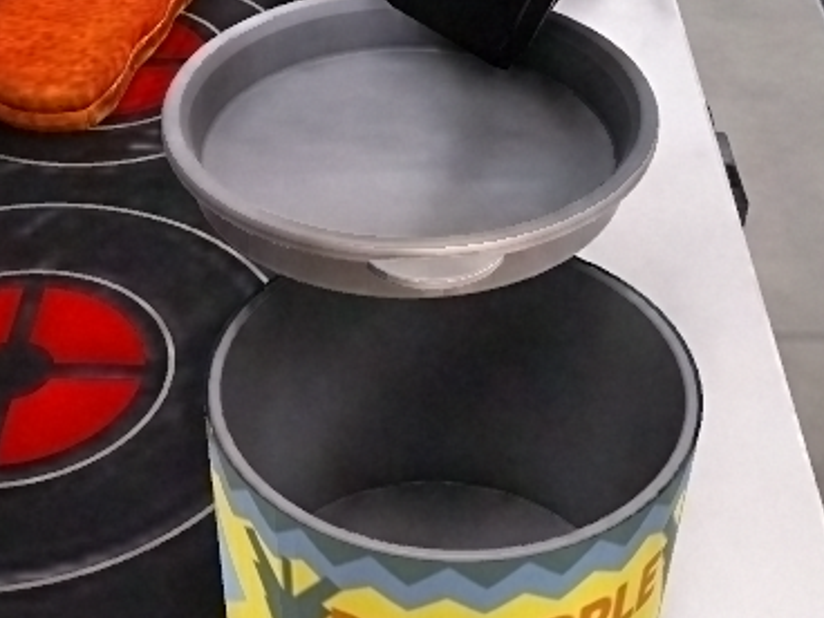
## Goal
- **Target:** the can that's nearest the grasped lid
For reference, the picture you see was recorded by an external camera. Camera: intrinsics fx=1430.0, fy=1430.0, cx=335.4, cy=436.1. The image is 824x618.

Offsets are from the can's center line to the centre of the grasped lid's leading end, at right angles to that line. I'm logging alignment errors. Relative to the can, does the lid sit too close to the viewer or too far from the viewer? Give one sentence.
It sits too far from the viewer.
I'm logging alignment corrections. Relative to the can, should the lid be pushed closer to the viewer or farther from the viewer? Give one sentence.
It should be pushed closer to the viewer.
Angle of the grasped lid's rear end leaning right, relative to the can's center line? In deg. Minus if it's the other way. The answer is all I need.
0
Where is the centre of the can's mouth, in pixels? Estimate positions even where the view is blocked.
[451, 376]
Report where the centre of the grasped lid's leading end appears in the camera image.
[407, 165]
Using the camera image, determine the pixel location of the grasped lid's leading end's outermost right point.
[624, 169]
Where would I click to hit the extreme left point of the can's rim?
[220, 368]
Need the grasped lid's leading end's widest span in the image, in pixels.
432 px
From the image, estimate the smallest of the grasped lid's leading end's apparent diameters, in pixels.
241 px
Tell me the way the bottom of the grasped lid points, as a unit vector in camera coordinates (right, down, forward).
[0.02, 0.72, 0.69]
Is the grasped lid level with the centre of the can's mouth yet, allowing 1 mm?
no
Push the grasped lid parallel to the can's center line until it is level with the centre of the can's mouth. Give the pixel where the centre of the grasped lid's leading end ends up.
[405, 245]
